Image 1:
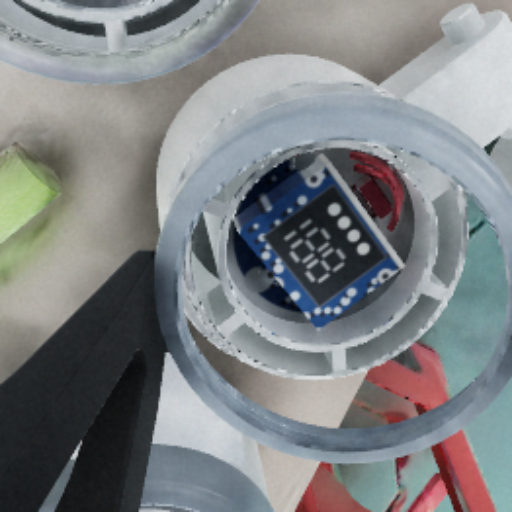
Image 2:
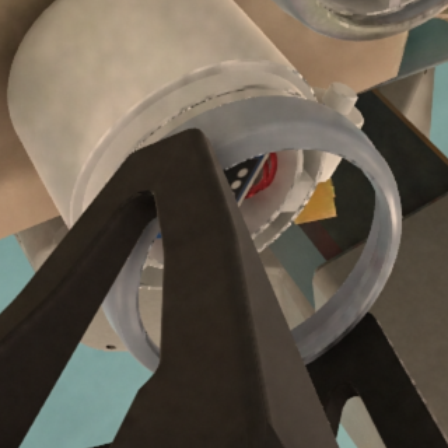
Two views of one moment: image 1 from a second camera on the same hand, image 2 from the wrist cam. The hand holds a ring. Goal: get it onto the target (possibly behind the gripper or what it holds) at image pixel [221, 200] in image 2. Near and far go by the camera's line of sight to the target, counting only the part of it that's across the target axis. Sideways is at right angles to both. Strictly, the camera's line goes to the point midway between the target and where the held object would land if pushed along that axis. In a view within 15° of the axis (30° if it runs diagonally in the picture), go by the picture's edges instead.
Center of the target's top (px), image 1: [332, 251]
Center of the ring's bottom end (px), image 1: [345, 275]
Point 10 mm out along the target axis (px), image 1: [346, 272]
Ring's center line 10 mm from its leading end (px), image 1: [342, 300]
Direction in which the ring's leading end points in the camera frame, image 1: [0.06, -0.28, 0.96]
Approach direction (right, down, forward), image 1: [-0.22, -0.29, 0.93]
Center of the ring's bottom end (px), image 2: [246, 237]
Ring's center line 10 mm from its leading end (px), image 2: [267, 266]
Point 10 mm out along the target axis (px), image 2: [245, 234]
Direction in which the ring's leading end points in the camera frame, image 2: [-0.38, -0.42, 0.82]
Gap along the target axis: 10.8 mm
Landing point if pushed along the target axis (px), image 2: [219, 199]
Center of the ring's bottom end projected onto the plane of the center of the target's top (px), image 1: [329, 251]
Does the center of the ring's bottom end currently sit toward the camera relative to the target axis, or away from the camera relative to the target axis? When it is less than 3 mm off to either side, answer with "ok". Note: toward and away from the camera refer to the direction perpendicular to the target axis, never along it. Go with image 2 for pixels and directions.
ok
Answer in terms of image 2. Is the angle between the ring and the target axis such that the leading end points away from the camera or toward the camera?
Away
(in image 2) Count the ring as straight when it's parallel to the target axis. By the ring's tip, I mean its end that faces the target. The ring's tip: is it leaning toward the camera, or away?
away
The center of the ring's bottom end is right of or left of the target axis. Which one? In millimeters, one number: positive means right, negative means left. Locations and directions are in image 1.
-0.4
